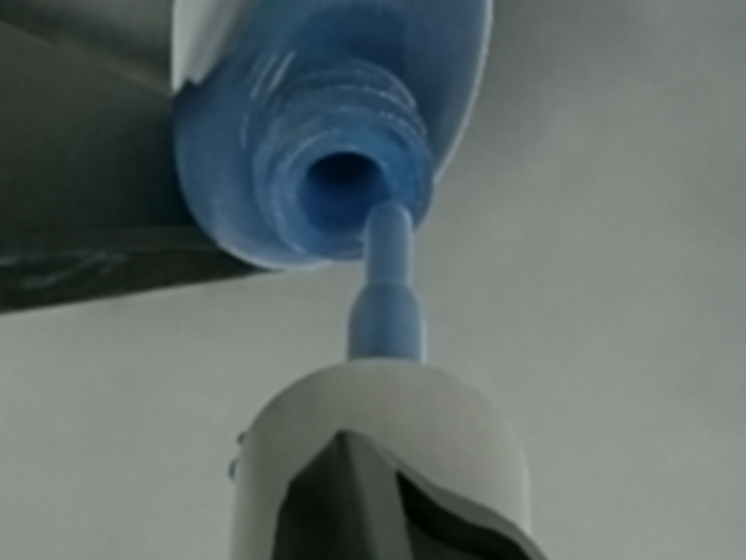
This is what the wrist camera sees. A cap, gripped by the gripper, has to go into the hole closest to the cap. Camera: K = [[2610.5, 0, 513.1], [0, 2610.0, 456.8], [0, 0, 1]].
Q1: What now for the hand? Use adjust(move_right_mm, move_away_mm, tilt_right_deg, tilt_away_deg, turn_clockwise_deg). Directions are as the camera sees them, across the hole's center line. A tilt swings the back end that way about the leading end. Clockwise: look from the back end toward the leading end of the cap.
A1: adjust(-2.9, 1.3, 4, 0, 0)
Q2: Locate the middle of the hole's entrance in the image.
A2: (345, 194)
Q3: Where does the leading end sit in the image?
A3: (389, 210)
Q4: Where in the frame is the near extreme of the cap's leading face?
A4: (387, 191)
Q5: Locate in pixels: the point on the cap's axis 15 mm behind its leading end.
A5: (386, 317)
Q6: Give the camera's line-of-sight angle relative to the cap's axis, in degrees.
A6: 26.7
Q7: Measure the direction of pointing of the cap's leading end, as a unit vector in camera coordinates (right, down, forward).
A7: [-0.03, -0.53, 0.85]
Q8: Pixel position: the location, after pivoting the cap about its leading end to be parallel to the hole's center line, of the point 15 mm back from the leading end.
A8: (401, 315)
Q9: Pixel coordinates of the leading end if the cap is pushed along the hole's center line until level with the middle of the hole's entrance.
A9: (384, 173)
